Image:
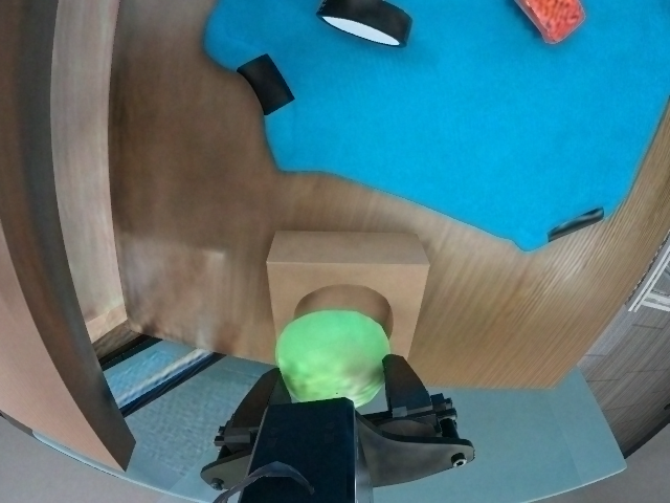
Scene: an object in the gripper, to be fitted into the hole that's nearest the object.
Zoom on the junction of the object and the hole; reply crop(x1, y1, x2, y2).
crop(210, 250, 430, 470)
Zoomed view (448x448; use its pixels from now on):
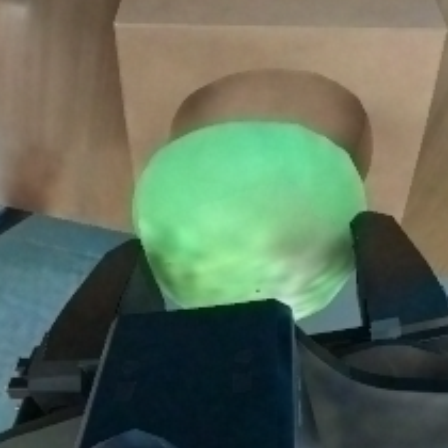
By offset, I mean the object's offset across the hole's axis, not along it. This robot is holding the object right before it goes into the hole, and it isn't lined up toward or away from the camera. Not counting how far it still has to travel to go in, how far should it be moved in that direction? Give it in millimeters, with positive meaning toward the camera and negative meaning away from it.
-6 mm
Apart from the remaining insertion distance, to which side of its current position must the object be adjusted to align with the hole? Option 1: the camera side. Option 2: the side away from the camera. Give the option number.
2
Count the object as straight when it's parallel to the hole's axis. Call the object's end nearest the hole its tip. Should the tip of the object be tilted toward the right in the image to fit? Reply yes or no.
yes
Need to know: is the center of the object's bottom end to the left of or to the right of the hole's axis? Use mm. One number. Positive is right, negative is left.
-6
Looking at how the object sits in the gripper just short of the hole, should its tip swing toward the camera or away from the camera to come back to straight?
Its tip should swing 6° toward the camera.
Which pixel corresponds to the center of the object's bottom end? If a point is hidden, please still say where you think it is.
[252, 213]
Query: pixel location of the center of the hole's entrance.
[273, 153]
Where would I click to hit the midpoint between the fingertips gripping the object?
[255, 260]
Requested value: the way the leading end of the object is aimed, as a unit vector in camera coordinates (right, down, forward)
[-0.03, -0.43, 0.90]
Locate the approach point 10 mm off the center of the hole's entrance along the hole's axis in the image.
[273, 176]
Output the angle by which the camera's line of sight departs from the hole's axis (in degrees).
45°
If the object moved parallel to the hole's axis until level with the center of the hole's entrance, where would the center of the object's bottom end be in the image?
[252, 140]
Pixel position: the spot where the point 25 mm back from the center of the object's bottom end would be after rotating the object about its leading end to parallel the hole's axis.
[251, 290]
